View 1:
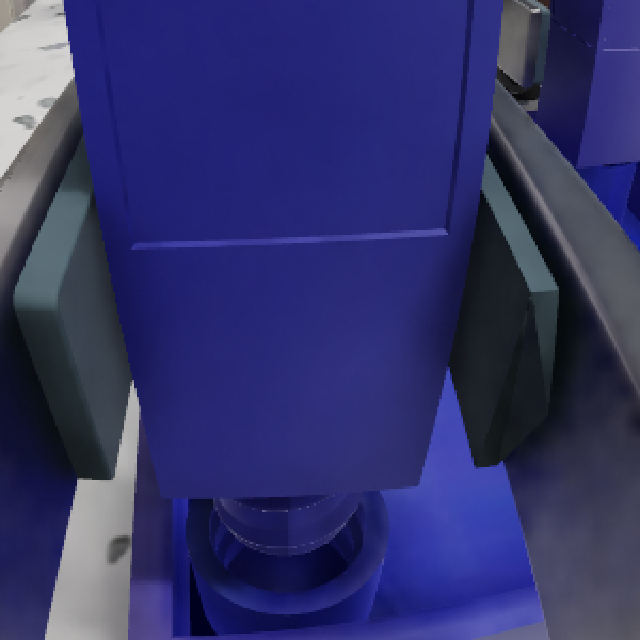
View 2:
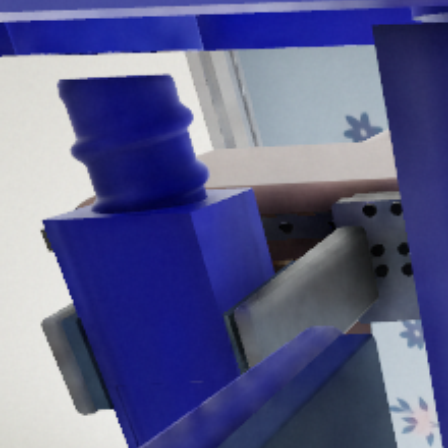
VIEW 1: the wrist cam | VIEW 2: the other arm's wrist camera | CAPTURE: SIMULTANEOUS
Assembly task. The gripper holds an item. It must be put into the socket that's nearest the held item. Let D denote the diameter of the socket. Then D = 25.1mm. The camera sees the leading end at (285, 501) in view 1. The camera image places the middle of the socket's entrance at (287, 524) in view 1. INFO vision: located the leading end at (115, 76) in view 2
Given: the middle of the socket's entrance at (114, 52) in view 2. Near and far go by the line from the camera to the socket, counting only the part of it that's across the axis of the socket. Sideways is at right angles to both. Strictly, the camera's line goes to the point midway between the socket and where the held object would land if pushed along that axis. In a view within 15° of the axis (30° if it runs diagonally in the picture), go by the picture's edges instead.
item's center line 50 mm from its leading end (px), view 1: (283, 252)
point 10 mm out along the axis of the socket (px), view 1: (287, 492)
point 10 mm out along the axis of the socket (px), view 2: (130, 104)
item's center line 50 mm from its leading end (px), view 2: (188, 309)
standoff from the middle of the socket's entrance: 4 mm
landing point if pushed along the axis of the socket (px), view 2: (108, 52)
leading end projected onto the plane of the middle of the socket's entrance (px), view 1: (285, 515)

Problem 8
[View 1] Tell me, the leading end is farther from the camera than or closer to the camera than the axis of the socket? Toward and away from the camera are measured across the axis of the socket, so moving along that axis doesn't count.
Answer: farther

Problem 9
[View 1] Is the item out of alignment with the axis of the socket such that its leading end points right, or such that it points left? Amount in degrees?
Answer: left, 1°

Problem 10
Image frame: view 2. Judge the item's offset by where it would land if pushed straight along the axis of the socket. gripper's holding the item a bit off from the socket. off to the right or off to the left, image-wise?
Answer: to the left
